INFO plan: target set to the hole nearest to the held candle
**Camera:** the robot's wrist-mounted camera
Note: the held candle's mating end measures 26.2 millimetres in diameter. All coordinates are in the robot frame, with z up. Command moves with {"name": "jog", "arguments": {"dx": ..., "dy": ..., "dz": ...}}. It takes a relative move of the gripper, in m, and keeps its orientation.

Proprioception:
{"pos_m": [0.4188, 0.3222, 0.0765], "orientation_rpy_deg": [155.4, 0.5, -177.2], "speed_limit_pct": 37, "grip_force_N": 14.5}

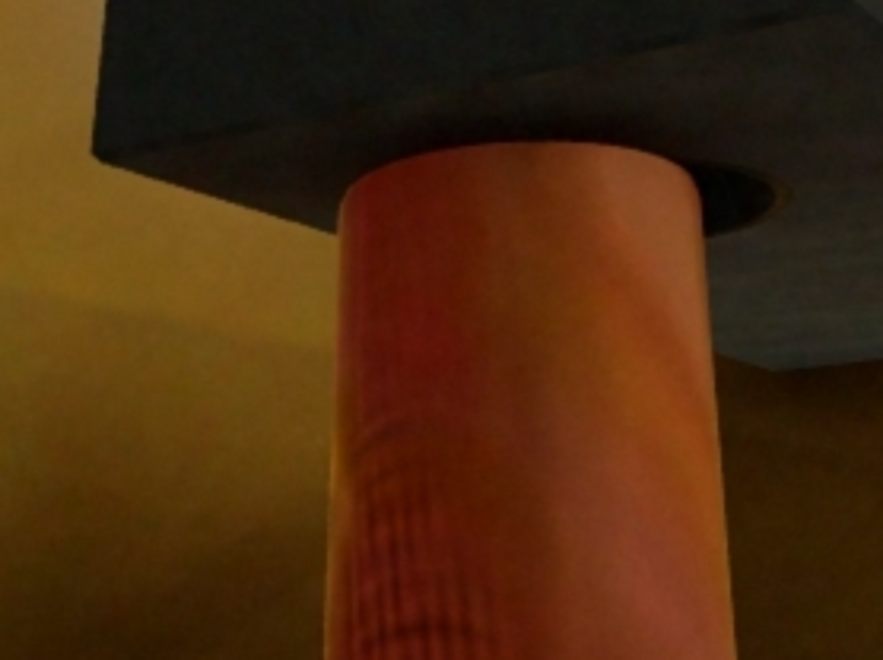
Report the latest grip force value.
14.5 N
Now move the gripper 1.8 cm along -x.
{"name": "jog", "arguments": {"dx": -0.0180, "dy": 0.0000, "dz": 0.0000}}
